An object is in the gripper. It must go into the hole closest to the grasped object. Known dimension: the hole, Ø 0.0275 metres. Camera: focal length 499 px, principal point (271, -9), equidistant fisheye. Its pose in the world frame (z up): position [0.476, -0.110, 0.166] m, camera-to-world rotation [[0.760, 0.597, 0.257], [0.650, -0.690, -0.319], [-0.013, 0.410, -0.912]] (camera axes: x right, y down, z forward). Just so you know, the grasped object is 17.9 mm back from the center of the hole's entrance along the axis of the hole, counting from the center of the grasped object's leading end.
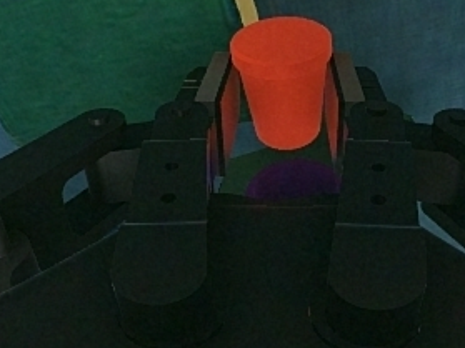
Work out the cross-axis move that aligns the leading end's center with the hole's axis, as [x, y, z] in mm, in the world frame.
[0.8, 0.8, 11.1]
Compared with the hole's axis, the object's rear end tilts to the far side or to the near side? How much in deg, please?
Far side, 2°
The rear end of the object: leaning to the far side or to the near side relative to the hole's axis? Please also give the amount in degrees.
Far side, 2°
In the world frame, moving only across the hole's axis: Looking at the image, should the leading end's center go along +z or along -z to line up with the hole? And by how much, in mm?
+z, 11 mm
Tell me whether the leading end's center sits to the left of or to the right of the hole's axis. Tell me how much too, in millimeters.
Left, 1 mm
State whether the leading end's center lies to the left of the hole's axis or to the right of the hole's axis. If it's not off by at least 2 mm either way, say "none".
none
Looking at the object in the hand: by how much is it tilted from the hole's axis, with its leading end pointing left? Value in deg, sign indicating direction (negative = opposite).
0
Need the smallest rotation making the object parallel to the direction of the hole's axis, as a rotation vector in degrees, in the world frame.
[1, 1, 0]
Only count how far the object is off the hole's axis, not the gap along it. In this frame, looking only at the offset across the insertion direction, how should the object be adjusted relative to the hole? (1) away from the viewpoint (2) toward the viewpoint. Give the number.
2
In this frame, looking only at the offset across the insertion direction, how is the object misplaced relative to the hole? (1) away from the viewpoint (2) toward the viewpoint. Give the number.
1
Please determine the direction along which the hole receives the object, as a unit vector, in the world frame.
[0.71, -0.70, 0.00]
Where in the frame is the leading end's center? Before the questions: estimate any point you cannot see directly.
(288, 130)
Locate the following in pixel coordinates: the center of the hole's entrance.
(295, 192)
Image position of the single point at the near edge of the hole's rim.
(298, 225)
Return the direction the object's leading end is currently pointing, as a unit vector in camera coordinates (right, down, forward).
[0.08, 0.92, 0.38]
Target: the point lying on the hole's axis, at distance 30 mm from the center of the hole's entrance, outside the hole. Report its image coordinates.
(290, 123)
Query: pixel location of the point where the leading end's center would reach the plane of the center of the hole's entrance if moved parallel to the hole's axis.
(291, 169)
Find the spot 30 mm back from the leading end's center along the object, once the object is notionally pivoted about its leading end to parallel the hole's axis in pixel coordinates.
(281, 51)
